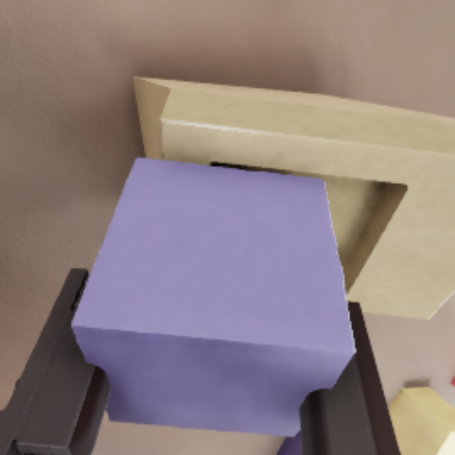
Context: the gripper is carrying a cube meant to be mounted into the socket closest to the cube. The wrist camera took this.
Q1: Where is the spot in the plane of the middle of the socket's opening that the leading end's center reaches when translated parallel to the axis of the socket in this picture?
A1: (223, 226)
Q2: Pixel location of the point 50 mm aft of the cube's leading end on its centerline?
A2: (209, 360)
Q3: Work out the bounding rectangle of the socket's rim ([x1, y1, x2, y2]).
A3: [199, 160, 411, 295]
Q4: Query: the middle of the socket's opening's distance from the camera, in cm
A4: 14.5 cm
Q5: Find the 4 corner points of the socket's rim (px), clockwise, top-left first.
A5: (209, 160), (411, 184), (347, 295), (199, 278)
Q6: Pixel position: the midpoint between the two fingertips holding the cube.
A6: (216, 293)
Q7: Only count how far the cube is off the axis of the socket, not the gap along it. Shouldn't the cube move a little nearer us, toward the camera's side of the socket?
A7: No
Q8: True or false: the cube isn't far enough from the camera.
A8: True
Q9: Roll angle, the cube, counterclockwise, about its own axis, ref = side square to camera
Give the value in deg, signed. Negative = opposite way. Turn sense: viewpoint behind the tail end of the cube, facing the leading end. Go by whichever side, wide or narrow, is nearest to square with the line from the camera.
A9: -1.2
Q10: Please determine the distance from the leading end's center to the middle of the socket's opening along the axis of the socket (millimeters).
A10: 1.6 mm
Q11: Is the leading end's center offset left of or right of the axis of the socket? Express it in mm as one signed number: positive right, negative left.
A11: -24.4
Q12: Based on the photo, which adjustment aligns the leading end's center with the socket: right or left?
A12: Right
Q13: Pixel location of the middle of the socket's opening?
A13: (289, 238)
